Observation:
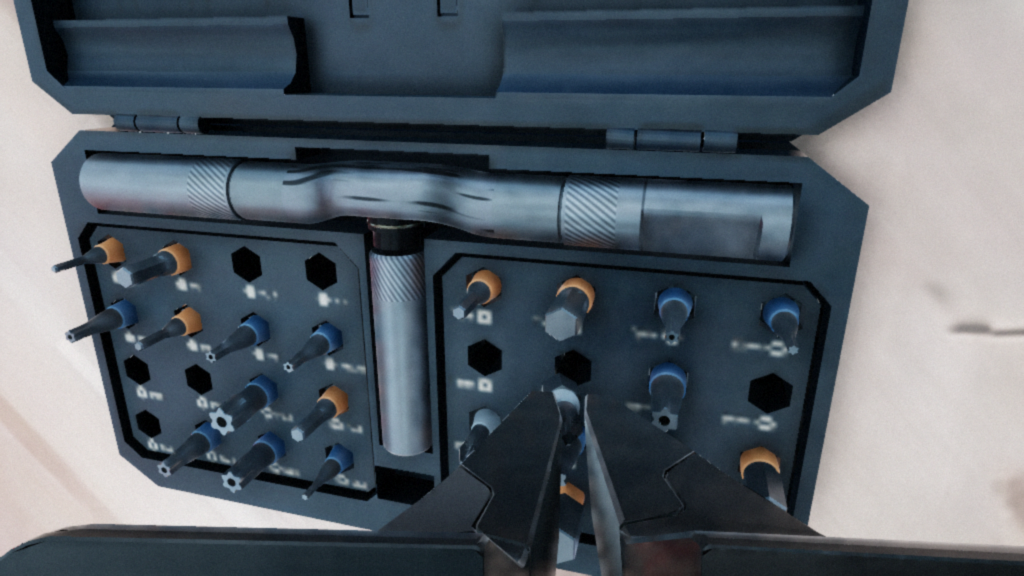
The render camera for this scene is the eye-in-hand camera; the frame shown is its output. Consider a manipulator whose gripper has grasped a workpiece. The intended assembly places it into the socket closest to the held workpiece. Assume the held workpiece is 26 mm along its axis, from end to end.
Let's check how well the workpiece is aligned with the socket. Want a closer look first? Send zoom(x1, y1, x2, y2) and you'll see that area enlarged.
zoom(450, 300, 640, 490)
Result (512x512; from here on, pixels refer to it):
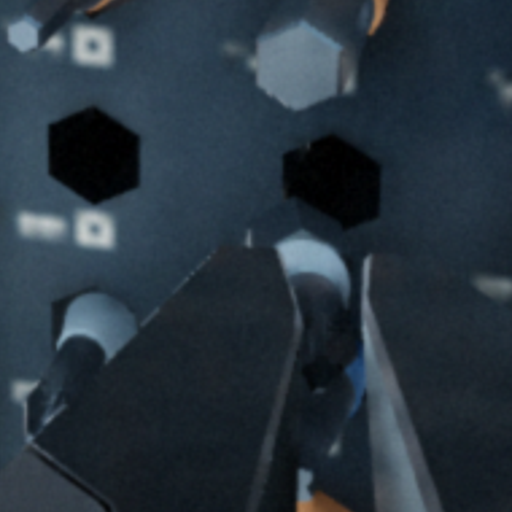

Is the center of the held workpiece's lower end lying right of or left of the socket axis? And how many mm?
Left, 0.9 mm

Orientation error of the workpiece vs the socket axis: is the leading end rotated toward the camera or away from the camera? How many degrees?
Away, 17°

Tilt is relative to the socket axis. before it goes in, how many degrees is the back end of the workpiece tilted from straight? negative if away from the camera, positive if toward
+17°

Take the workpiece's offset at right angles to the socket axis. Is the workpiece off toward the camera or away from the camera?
away from the camera

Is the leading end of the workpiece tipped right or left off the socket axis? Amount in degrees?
Left, 9°

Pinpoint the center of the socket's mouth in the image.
[331, 185]

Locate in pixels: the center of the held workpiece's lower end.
[292, 245]

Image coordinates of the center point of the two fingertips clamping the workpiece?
[308, 352]

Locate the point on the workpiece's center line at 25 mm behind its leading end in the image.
[320, 367]

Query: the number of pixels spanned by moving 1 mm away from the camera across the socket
12.3

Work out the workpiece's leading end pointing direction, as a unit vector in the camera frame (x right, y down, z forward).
[0.01, -0.11, 0.99]

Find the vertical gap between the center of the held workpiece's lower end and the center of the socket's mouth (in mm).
5.4 mm

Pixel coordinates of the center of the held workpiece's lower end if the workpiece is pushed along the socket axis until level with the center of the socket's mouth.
[307, 210]
